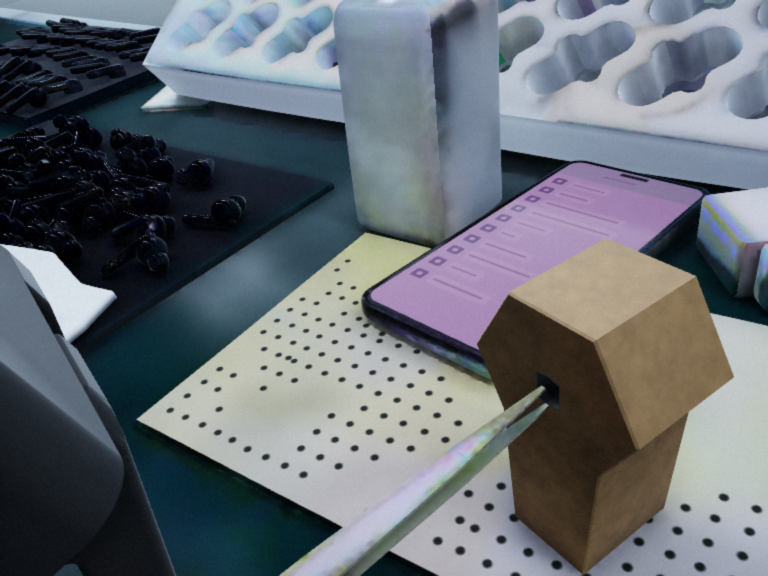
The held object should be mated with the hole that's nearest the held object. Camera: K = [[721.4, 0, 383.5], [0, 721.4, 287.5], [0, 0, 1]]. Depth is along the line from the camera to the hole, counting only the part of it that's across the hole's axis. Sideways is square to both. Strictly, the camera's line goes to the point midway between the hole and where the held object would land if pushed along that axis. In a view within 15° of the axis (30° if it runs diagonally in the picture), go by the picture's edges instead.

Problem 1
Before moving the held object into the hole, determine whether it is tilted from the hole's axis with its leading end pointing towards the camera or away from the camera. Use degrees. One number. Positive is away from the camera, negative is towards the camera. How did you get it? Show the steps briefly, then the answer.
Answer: If it were straight, the held object would be seen about 58° from end-on
It's seen about 64° from end-on
Its rear end leans 64 - 58 = 6° away from the camera, so its leading end points towards the camera
Answer: -6

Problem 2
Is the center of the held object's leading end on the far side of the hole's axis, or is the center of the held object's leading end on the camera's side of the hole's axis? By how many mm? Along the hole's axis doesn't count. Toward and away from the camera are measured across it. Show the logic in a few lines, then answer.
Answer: Leading end at (545, 396), hole at (548, 391)
Gap along the axis ≈ 1.5 mm
Pushed straight in, it lands at (550, 393)
Its miss has a component of 0.8 px towards the camera
Scale that way ≈ 2.4 px/mm
Offset = 0.8 / 2.4 = 0.3 mm
Answer: Camera's side, 0.3 mm

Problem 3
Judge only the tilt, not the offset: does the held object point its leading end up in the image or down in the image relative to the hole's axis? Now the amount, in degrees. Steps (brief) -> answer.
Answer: Leading end at (545, 396)
50 mm back along its center line: (368, 535)
If it were straight, that would be at (363, 516)
The difference has a component of 19.6 px down in the image
At about 5.23 px/mm, that's 19.6 / 5.23 = 3.7 mm
Its rear end leans asin(3.7 / 50) = 4° that way, so its leading end points up in the image
Answer: Up, 4 deg

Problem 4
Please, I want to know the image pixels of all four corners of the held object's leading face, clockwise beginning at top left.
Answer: (541, 384), (545, 387), (550, 407), (545, 404)

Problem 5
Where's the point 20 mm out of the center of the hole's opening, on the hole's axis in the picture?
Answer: (482, 434)

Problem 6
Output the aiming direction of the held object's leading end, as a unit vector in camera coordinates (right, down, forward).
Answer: [0.79, -0.51, 0.35]

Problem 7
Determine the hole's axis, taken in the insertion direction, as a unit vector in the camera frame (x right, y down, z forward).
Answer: [0.81, -0.40, 0.43]

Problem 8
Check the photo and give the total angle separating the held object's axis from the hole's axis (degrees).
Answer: 8 deg
